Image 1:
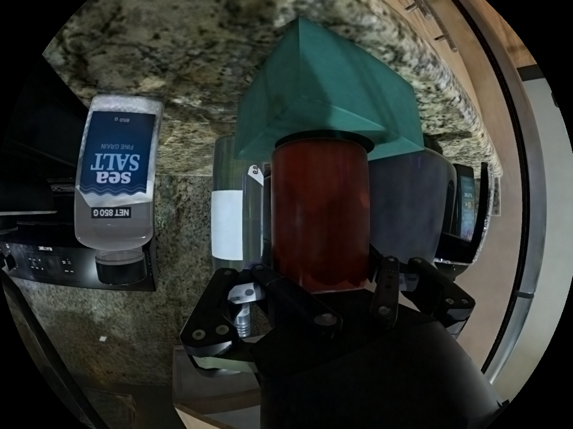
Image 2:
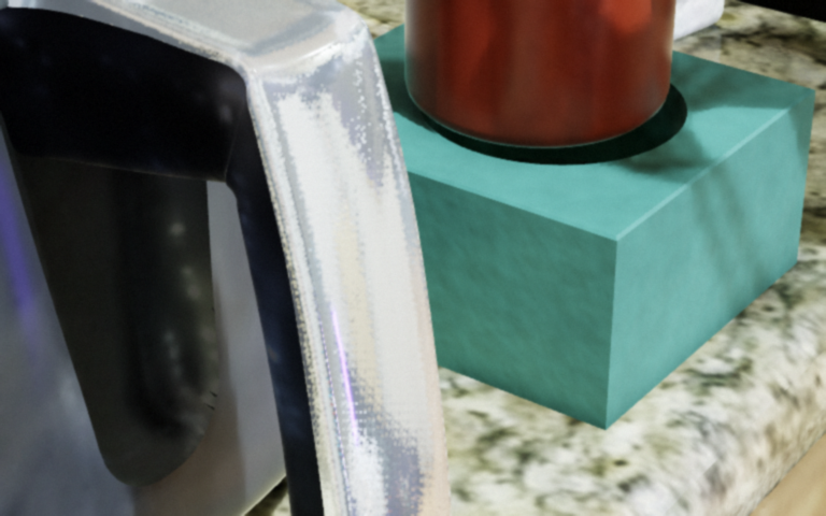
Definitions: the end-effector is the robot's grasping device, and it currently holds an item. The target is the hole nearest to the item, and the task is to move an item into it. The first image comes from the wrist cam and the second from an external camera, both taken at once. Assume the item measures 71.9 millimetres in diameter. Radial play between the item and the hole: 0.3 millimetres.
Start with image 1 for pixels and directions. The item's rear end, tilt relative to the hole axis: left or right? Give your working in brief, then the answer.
Leading end at [318, 151]
50 mm back along its center line: [320, 218]
If it were straight, that would be at [318, 218]
The difference has a component of 1.8 px right
At about 1.36 px/mm, that's 1.8 / 1.36 = 1.3 mm
Its rear end leans asin(1.3 / 50) = 1° that way, so its leading end points left
So: Right

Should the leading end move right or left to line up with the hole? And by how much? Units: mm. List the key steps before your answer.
Leading end at [318, 151], hole at [324, 148]
Gap along the axis ≈ 1.5 mm
Pushed straight in, it lands at [318, 149]
Its miss has a component of 5.9 px left
Scale that way ≈ 1.34 px/mm
Offset = 5.9 / 1.34 = 4.4 mm
So: Right, 4.4 mm

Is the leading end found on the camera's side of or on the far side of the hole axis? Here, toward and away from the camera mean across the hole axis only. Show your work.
Image 1: leading end at [318, 151], hole at [324, 148]
Image 2: leading end at [536, 92], hole at [552, 104]
Let g be the gap along the axis, d the offset away from image 1's camera, and s the offset to the right in image 1
s ≈ -4.4 mm
In image 1 it looks 2.7 mm out along the axis: 0.95 g + 0.3 d = 2.7
In image 2 it looks -4.6 mm across the axis (right is positive): -1.0 d + 0.1 s = -4.6
Solving: g = 1.5 mm, d = 4.2 mm
So: Far side
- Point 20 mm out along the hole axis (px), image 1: [325, 174]
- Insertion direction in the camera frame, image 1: [0.01, -1.00, -0.03]
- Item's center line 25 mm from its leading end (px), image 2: [539, 8]
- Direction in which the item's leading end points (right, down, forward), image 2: [-0.01, 0.86, 0.52]
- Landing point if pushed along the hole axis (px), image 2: [536, 97]

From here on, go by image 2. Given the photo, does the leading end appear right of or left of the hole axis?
Left

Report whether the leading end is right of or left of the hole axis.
Left
